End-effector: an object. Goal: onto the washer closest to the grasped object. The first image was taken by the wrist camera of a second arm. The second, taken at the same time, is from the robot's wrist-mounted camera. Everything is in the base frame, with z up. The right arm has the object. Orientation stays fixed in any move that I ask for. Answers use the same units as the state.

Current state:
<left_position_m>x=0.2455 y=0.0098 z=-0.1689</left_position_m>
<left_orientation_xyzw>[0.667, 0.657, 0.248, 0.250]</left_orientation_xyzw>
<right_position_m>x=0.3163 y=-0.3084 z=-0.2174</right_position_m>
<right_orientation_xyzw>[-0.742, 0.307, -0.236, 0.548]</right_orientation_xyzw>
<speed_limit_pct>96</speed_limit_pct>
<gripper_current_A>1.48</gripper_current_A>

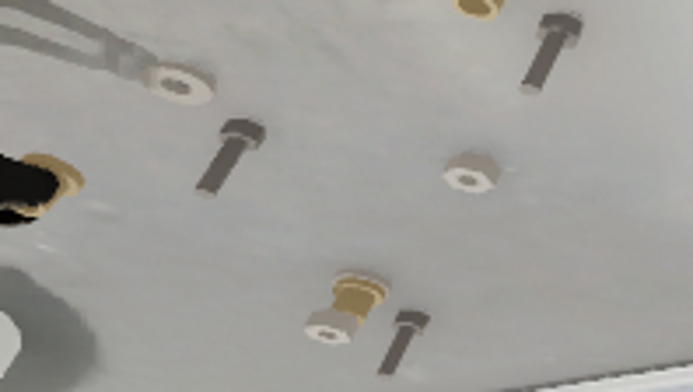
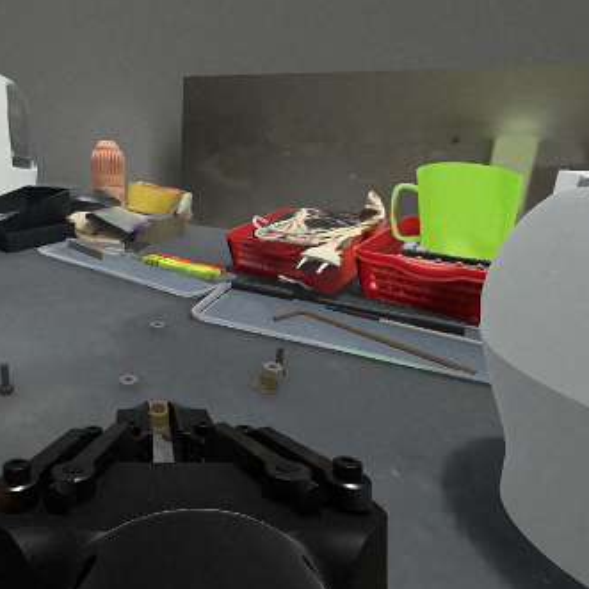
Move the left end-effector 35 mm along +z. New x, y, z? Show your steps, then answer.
Now at x=0.2455 y=0.0098 z=-0.1689
Move by x=0.0000 y=0.0000 z=0.0350
x: 0.2455 + 0.0000 = 0.2455
y: 0.0098 + 0.0000 = 0.0098
z: -0.1689 + 0.0350 = -0.1339
Final answer: x=0.2455 y=0.0098 z=-0.1339
